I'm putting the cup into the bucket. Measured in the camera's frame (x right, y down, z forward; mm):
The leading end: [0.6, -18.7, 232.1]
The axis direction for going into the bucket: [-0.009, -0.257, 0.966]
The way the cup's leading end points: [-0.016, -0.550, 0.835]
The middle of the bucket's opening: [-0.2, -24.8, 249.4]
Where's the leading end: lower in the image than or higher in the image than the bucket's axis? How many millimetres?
lower, 1 mm
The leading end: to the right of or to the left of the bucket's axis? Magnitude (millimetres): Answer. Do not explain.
right, 1 mm
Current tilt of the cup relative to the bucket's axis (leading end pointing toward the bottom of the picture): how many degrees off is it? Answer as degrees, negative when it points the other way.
-18
